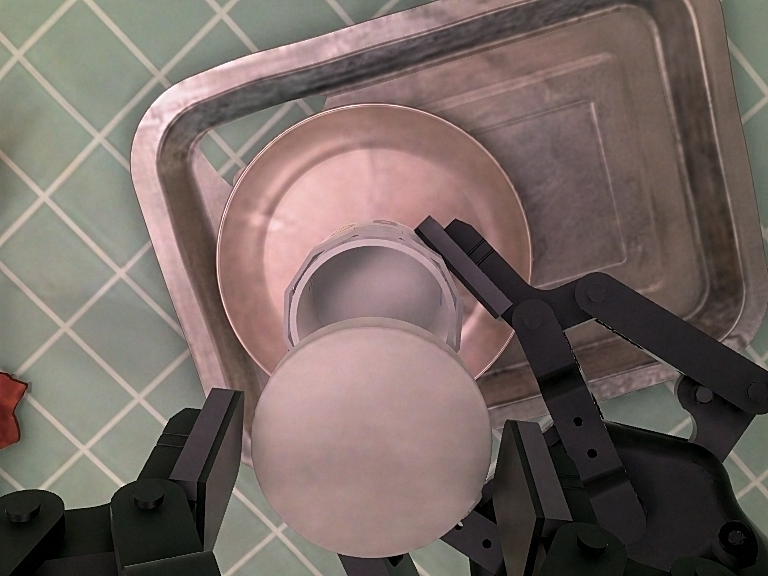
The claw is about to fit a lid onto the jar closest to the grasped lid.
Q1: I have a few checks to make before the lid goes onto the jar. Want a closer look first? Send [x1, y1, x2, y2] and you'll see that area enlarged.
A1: [190, 100, 630, 540]
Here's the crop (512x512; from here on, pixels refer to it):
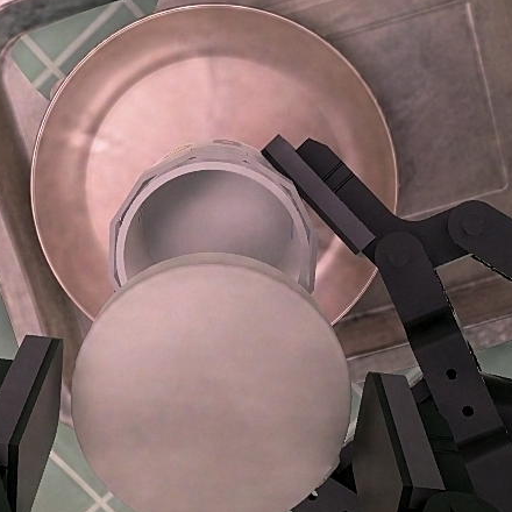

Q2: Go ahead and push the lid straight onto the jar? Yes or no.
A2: No. Tilt the lid's tail end 2.9° away from the viewer, pivoting on its leading end. Move the lid 2 mm to the left and 18 mm toward the viewer. Then slide it straight on.

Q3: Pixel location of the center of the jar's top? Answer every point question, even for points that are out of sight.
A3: (212, 257)

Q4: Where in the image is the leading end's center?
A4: (219, 388)

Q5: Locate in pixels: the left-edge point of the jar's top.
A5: (115, 255)

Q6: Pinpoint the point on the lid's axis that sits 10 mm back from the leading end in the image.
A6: (219, 406)

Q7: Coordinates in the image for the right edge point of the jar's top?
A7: (310, 260)

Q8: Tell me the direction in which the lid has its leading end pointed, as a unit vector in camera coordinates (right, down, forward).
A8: [0.00, -0.15, 0.99]

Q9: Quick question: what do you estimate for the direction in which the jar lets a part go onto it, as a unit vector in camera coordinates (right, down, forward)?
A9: [0.00, -0.20, 0.98]

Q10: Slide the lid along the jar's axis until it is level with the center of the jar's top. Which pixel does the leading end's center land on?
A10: (220, 331)

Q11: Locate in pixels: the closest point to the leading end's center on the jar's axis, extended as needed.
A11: (210, 301)

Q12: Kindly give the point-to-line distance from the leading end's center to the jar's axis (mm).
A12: 18 mm
